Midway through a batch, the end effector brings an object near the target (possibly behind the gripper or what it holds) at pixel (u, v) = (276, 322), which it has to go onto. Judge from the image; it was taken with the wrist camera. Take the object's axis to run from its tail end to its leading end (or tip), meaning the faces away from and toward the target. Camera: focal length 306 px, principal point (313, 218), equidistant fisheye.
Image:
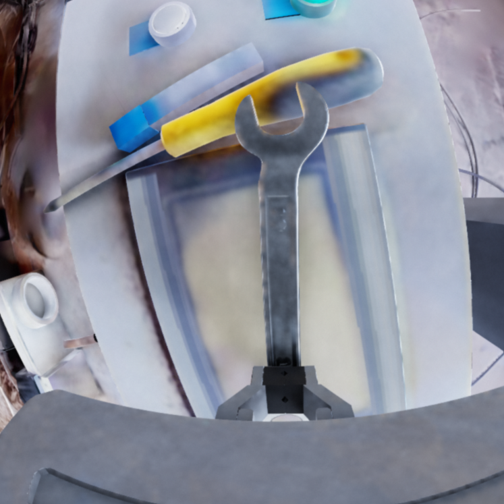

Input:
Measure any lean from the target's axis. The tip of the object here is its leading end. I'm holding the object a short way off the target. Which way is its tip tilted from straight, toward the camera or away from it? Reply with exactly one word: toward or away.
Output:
toward
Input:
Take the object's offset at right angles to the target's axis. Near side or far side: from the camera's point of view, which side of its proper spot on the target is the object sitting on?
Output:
Near side
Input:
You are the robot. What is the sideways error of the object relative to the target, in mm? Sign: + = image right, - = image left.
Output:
+3.2 mm
